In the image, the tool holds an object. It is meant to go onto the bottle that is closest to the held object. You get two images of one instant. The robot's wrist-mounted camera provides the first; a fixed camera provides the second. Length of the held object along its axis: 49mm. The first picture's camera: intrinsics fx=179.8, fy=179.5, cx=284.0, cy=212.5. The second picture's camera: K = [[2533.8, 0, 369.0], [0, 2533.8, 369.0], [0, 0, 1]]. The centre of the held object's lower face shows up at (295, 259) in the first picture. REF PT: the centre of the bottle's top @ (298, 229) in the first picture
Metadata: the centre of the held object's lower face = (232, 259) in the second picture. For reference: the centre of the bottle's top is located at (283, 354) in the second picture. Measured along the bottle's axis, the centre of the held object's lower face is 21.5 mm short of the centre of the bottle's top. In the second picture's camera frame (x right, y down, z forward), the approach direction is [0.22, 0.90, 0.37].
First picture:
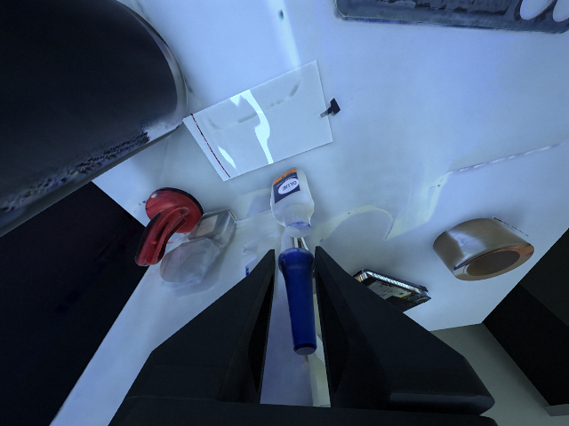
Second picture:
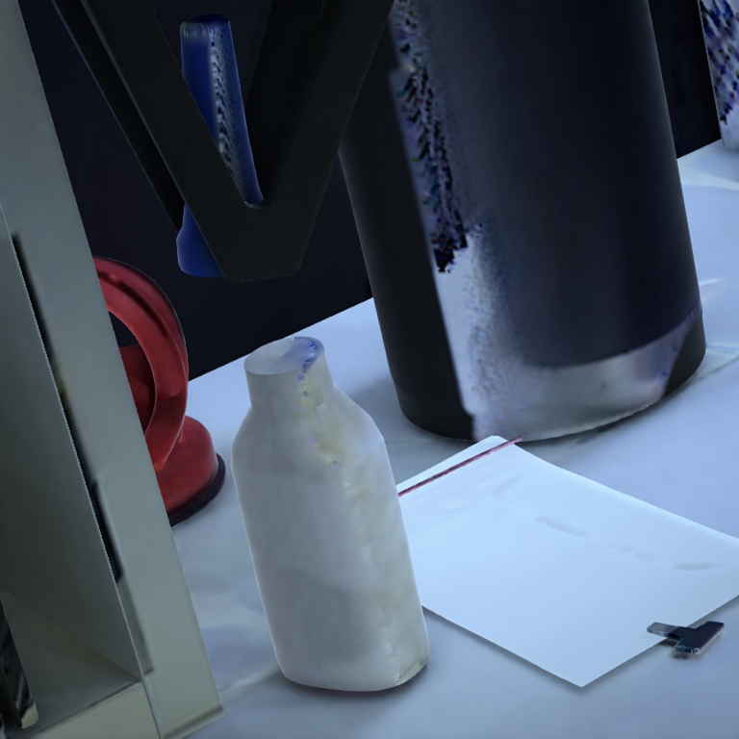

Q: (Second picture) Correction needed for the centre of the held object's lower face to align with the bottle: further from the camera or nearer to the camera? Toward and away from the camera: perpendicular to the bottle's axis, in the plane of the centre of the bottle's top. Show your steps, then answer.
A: The second picture: leading end at (232, 259), bottle at (283, 354)
The first picture: leading end at (295, 259), bottle at (298, 229)
Let g be the gap along the axis, d the offset away from the second picture's camera, and s the offset to the right in the second picture
s ≈ -5.1 mm
In the second picture it looks 21.2 mm out along the axis: 0.93 g + 0.36 d = 21.2
In the first picture it looks -4.6 mm across the axis (right is positive): -0.96 d + 0.27 s = -4.6
Solving: g = 21.5 mm, d = 3.4 mm
=> Nearer

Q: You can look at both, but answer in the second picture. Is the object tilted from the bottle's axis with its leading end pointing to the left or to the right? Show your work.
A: Leading end at (232, 259)
30 mm back along its center line: (210, 115)
If it were straight, that would be at (195, 119)
The difference has a component of 15.1 px to the right
At about 5.07 px/mm, that's 15.1 / 5.07 = 3.0 mm
Its rear end leans asin(3.0 / 30) = 6° that way, so its leading end points to the left
=> Left

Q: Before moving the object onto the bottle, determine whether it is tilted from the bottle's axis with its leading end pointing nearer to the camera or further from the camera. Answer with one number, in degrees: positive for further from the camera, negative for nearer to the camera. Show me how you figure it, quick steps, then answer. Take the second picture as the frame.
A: Leading end at (232, 259)
30 mm back along its center line: (210, 115)
If it were straight, that would be at (195, 119)
The difference has a component of 0.9 px further from the camera
At about 1.37 px/mm, that's 0.9 / 1.37 = 0.7 mm
Its rear end leans asin(0.7 / 30) = 1° that way, so its leading end points nearer to the camera
=> -1

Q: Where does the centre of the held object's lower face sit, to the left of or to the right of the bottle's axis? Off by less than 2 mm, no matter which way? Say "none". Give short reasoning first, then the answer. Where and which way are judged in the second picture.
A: Leading end at (232, 259), bottle at (283, 354)
Gap along the axis ≈ 21.5 mm
Pushed straight on, it lands at (258, 355)
Its miss has a component of 24.9 px to the left
Scale that way ≈ 4.9 px/mm
Offset = 24.9 / 4.9 = 5.1 mm
=> Left

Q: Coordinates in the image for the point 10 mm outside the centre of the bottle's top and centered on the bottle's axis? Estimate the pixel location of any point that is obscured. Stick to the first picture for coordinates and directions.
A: (300, 240)

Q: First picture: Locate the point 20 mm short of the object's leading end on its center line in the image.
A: (299, 287)

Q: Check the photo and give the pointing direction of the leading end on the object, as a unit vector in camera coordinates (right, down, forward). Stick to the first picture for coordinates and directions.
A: [-0.03, -0.55, 0.84]

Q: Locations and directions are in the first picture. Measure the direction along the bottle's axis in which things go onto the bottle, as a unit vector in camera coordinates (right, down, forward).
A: [-0.04, -0.63, 0.78]

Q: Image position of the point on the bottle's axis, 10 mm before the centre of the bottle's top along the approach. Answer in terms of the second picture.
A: (272, 309)

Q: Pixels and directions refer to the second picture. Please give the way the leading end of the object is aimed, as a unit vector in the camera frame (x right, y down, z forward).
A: [0.13, 0.93, 0.35]

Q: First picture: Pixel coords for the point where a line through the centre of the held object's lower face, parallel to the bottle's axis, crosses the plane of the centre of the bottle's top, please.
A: (293, 234)

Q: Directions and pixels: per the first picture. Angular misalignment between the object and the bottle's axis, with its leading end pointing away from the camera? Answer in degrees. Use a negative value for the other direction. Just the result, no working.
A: 6

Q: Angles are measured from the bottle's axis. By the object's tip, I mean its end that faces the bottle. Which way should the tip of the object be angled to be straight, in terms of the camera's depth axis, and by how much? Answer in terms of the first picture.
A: Toward the camera, 6°
